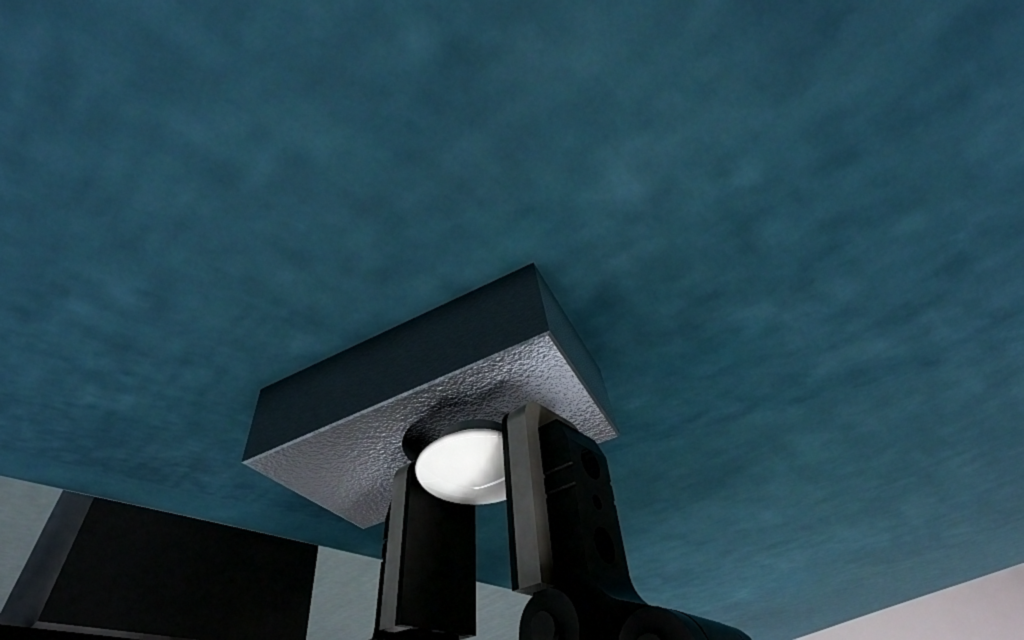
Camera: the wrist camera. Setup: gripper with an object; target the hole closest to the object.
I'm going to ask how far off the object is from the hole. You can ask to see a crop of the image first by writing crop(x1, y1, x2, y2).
crop(320, 280, 580, 540)
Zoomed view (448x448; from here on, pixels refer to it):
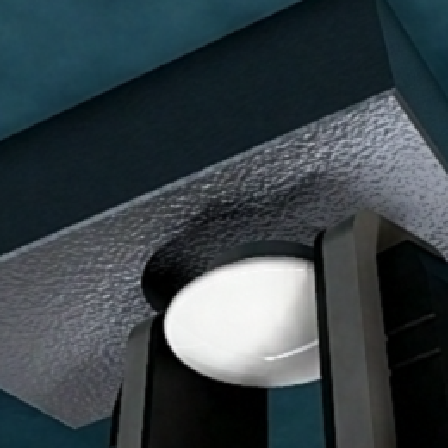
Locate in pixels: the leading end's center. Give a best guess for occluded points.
(271, 282)
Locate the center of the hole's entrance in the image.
(248, 280)
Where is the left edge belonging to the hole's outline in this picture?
(141, 290)
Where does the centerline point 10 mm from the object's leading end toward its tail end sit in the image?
(272, 345)
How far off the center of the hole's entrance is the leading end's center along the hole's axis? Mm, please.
9.1 mm
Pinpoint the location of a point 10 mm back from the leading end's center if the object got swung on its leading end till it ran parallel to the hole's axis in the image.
(277, 347)
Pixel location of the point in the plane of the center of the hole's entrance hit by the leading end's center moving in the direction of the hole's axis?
(266, 229)
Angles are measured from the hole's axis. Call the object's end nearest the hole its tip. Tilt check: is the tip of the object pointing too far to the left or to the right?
right
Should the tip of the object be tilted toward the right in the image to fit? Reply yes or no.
no
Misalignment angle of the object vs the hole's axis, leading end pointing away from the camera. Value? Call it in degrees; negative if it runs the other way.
3
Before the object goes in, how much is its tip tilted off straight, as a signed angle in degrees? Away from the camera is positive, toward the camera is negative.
+3°
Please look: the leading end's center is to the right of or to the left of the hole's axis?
Right
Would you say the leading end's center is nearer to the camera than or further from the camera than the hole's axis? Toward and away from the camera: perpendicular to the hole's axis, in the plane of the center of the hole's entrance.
Nearer
